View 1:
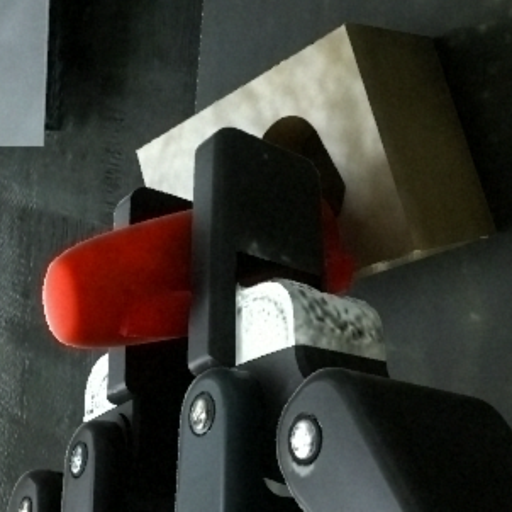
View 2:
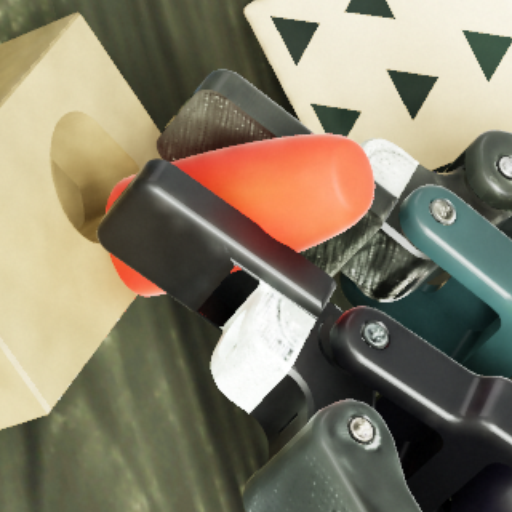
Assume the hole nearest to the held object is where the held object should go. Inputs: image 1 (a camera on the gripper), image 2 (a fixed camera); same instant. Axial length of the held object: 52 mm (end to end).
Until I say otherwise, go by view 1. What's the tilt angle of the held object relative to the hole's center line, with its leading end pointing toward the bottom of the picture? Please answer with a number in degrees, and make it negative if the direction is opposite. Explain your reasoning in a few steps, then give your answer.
Leading end at (314, 250)
50 mm back along its center line: (68, 304)
If it were straight, that would be at (85, 293)
The difference has a component of 10.3 px toward the bottom of the picture
At about 7.3 px/mm, that's 10.3 / 7.3 = 1.4 mm
Its rear end leans asin(1.4 / 50) = 2° that way, so its leading end points toward the top of the picture
So: -2

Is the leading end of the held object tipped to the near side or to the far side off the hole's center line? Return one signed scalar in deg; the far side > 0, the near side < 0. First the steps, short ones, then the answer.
If it were straight, the held object would be seen about 39° from end-on
It's seen about 44° from end-on
Its rear end leans 44 - 39 = 5° to the far side, so its leading end points to the near side
So: -5

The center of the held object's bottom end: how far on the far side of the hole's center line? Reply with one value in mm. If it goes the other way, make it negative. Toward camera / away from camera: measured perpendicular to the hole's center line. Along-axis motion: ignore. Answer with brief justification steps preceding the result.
View 1: leading end at (314, 250), hole at (293, 180)
View 2: leading end at (145, 237), hole at (95, 177)
Let g be the gap along the axis, d the offset away from view 1's camera, and s the offset downward in view 1
s ≈ 13.4 mm
In view 1 it looks -2.8 mm out along the axis: 0.64 g + 0.77 d - 0.05 s = -2.8
In view 2 it looks 4.5 mm out along the axis: 0.77 g - 0.63 d + 0.1 s = 4.5
Solving: g = 1.1 mm, d = -3.7 mm
So: -3.7

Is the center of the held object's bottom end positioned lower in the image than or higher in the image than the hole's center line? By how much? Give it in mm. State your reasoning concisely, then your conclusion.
Leading end at (314, 250), hole at (293, 180)
Gap along the axis ≈ 1.1 mm
Pushed straight in, it lands at (317, 250)
Its miss has a component of 72.2 px toward the bottom of the picture
Scale that way ≈ 5.37 px/mm
Offset = 72.2 / 5.37 = 13.4 mm
So: 13.4 mm lower

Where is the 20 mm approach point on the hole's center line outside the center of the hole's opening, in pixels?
(217, 185)

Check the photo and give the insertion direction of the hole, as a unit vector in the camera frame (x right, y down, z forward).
[0.66, -0.07, 0.75]

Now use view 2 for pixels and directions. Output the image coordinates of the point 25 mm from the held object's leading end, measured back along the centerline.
(248, 207)

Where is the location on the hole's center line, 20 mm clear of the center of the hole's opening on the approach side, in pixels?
(180, 145)

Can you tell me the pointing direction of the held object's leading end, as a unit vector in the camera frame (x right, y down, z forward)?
[-0.68, 0.20, 0.71]

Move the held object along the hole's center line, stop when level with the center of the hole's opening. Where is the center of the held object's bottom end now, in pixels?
(141, 239)

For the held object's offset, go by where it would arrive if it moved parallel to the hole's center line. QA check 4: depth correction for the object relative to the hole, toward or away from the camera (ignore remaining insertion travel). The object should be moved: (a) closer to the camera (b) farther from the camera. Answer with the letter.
a

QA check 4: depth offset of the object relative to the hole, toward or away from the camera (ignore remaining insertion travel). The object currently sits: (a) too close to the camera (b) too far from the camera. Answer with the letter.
b

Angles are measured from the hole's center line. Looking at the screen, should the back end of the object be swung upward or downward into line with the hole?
upward

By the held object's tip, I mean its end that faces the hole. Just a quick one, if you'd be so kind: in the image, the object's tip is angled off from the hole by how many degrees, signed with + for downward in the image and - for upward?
-2°
